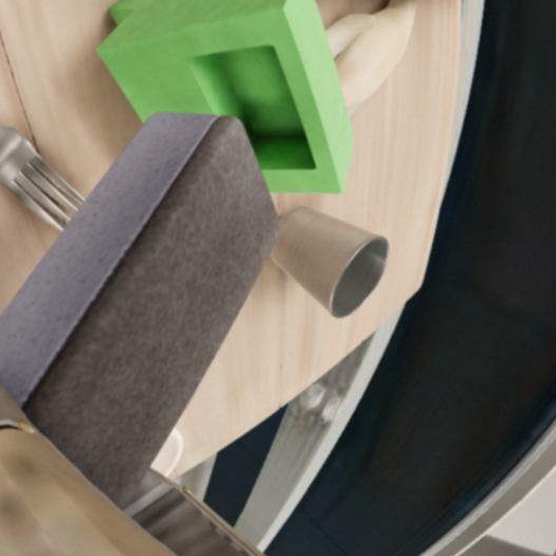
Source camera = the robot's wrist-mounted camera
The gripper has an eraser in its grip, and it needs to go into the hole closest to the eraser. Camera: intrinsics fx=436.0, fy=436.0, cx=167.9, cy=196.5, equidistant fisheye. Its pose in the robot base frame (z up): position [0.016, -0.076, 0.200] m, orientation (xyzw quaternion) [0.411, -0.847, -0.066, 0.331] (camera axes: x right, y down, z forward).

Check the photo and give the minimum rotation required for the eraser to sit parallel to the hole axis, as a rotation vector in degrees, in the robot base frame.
[7, 0, 0]

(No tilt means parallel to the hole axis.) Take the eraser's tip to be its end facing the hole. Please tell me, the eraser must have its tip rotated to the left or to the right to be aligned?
To the left.

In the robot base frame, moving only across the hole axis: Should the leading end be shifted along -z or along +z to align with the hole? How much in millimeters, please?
+z, 0.9 mm

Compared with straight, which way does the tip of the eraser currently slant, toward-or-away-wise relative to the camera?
Toward the camera

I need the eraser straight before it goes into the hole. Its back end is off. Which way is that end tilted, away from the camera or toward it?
Away from the camera.

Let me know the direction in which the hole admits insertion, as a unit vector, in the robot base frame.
[0.00, -0.88, -0.48]

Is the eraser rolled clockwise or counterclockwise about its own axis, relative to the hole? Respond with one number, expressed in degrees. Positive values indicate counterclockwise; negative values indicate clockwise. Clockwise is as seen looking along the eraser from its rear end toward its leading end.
-3.9

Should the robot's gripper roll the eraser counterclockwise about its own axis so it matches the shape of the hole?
yes

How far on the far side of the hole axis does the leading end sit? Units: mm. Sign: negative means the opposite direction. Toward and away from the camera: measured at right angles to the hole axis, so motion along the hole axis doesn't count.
-0.6
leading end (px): [225, 169]
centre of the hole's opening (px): [255, 115]
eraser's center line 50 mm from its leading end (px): [141, 306]
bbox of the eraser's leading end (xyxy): [160, 108, 282, 223]
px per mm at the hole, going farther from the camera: 2.0
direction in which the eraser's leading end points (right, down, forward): [0.50, -0.75, 0.43]
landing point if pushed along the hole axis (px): [251, 112]
